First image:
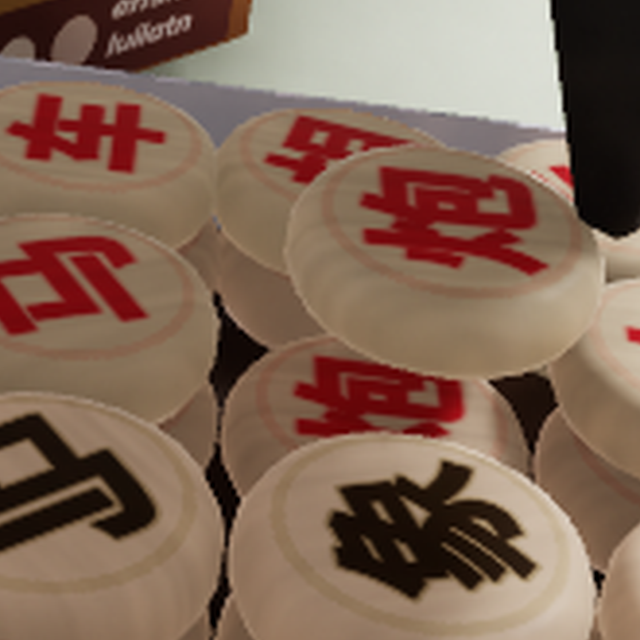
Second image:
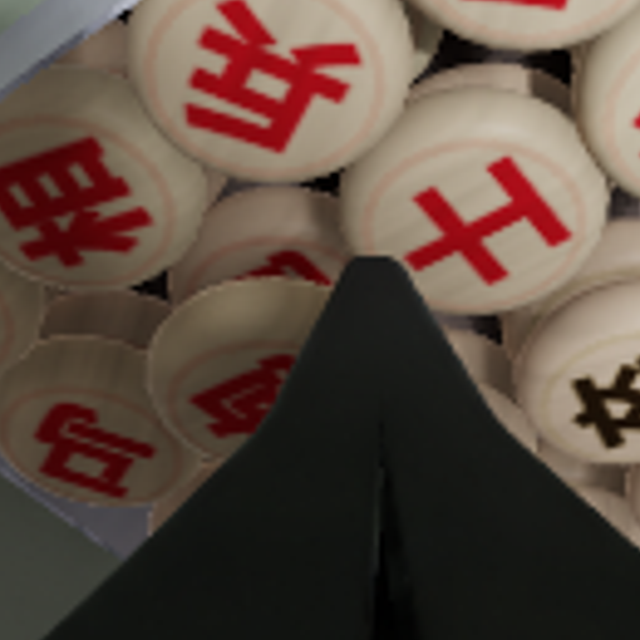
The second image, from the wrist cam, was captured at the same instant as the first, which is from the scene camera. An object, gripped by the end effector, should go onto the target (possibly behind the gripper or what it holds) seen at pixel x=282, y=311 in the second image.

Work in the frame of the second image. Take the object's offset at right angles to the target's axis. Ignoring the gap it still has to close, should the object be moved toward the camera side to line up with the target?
No
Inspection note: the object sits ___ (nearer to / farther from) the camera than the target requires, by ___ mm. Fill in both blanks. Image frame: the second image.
Nearer to, 3.9 mm
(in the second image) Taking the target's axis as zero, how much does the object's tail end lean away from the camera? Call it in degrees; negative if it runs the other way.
4
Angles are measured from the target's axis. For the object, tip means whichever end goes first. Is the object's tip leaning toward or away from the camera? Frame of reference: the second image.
It's leaning toward the camera.
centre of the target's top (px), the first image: x=382, y=407
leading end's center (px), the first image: x=436, y=295
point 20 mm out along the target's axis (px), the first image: x=423, y=205
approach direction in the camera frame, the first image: [-0.15, 0.91, 0.39]
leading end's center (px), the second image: x=281, y=351
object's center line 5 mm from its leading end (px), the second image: x=278, y=388
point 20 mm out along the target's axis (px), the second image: x=266, y=445
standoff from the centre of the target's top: 10.2 mm
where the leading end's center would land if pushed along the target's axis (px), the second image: x=289, y=286
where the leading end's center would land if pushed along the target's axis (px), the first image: x=415, y=395
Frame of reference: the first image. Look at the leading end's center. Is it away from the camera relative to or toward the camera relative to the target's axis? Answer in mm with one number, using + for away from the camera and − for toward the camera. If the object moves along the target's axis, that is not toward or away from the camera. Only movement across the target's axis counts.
3.0
